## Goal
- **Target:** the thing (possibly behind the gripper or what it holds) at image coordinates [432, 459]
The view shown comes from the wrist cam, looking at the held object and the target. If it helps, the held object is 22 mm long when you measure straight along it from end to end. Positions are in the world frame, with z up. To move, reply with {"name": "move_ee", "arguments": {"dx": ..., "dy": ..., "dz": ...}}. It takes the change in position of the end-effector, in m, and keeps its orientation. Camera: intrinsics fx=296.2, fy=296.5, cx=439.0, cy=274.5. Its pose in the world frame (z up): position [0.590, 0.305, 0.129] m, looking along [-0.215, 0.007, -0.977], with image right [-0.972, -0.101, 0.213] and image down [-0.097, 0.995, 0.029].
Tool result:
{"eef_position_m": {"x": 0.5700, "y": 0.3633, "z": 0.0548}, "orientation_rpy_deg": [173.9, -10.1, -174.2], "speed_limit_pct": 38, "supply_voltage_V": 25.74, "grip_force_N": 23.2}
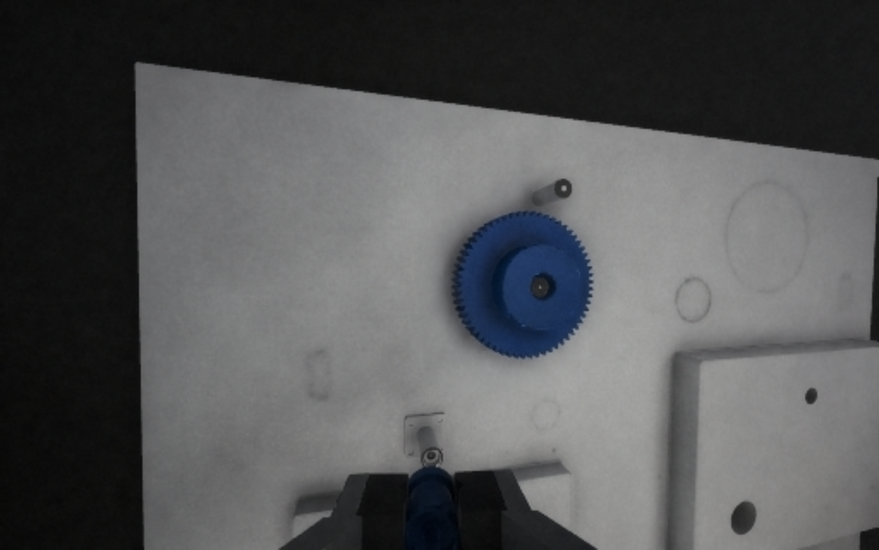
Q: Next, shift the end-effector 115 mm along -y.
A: {"name": "move_ee", "arguments": {"dx": 0.0000, "dy": -0.1150, "dz": 0.0000}}
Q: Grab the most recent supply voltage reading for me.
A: 25.74 V
